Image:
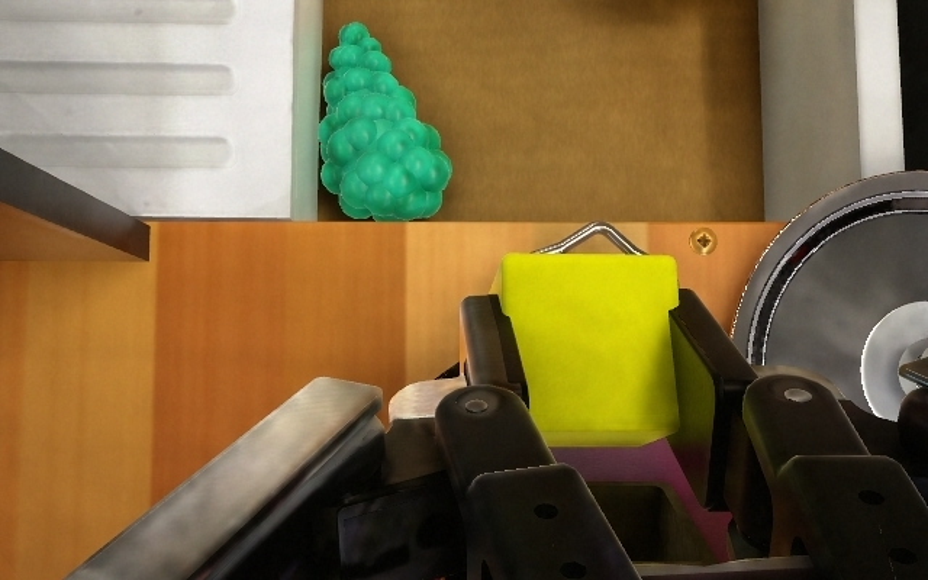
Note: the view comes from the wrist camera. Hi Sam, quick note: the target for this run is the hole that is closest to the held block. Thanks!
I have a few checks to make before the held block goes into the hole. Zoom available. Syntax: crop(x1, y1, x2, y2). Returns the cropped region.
crop(310, 90, 800, 580)
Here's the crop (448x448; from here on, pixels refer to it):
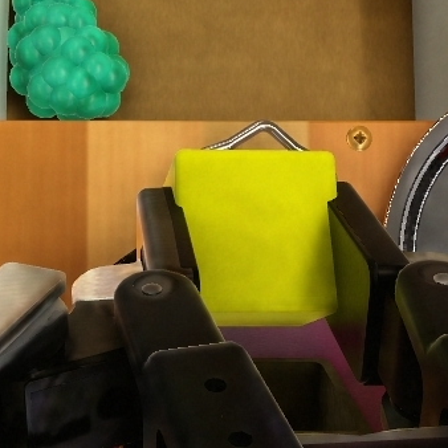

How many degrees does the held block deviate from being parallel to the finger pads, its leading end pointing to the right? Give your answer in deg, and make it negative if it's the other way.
-2

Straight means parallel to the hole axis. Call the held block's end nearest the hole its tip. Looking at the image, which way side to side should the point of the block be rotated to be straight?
Left

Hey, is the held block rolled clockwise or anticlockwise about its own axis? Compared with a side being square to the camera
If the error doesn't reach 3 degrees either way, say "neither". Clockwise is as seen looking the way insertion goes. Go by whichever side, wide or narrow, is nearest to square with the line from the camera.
Anticlockwise

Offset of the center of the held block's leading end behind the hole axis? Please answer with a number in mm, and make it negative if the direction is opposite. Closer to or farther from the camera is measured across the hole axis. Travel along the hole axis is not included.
-6.8

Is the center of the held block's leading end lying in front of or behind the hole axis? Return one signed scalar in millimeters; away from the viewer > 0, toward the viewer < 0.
-6.8

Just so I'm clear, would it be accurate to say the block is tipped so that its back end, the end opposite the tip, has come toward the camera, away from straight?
No

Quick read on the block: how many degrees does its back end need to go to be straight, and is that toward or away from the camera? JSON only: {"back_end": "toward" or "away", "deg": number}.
{"back_end": "toward", "deg": 25}

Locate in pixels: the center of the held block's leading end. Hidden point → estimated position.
(247, 319)

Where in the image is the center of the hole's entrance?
(259, 393)

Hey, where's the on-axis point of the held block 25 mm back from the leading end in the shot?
(242, 190)

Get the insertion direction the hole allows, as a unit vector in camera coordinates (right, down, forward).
[-0.02, 0.98, 0.19]

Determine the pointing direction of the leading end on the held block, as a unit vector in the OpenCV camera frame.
[0.01, 0.97, -0.25]

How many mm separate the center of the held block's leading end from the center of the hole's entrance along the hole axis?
17.4 mm

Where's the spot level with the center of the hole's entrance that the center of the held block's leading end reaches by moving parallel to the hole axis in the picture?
(242, 406)

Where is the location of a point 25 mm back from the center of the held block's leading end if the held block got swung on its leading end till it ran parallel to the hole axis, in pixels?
(253, 189)

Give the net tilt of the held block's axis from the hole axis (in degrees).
26 degrees
